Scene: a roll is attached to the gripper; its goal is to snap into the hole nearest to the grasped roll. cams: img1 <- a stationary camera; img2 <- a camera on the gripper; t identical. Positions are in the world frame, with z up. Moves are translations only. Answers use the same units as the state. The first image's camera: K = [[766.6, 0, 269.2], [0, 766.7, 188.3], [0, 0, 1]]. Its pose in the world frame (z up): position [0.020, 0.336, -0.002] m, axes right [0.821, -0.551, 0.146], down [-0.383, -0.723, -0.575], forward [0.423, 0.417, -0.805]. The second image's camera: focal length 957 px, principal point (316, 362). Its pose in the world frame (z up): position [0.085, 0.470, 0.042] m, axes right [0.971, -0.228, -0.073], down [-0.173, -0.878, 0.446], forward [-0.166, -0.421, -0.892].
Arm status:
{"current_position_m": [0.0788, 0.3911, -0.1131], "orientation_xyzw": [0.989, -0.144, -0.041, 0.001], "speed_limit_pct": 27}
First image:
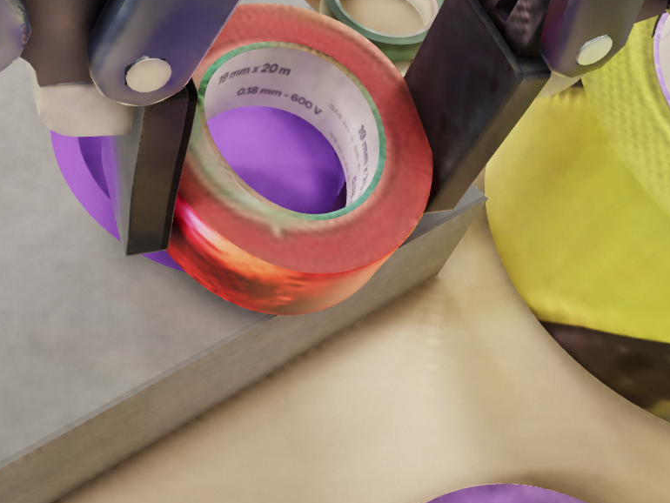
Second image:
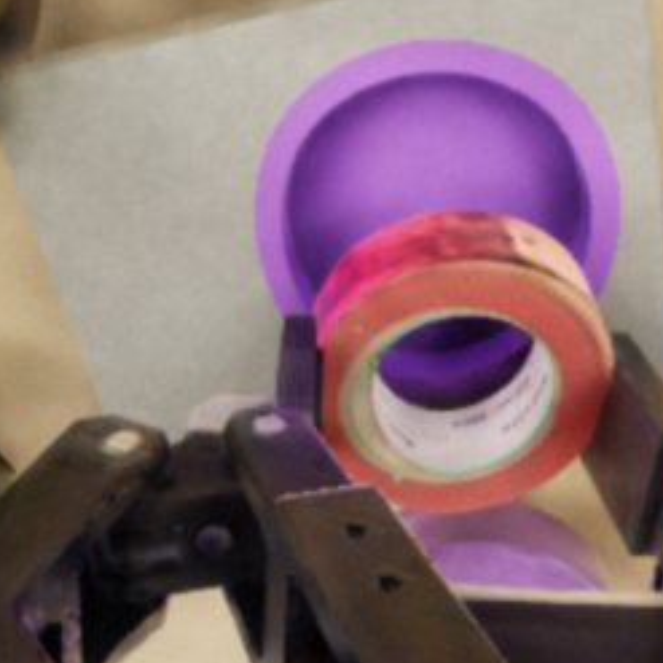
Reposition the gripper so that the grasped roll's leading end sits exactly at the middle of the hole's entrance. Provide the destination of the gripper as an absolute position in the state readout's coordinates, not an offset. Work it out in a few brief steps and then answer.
Now at [0.0788, 0.3911, -0.1131]
Move by [0.0002, 0.0180, -0.0053]
x: 0.0788 + 0.0002 = 0.0790
y: 0.3911 + 0.0180 = 0.4091
z: -0.1131 - 0.0053 = -0.1184
Final answer: [0.0790, 0.4091, -0.1184]
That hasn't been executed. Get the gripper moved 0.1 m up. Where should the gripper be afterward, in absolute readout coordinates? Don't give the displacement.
[0.0788, 0.3911, -0.0131]
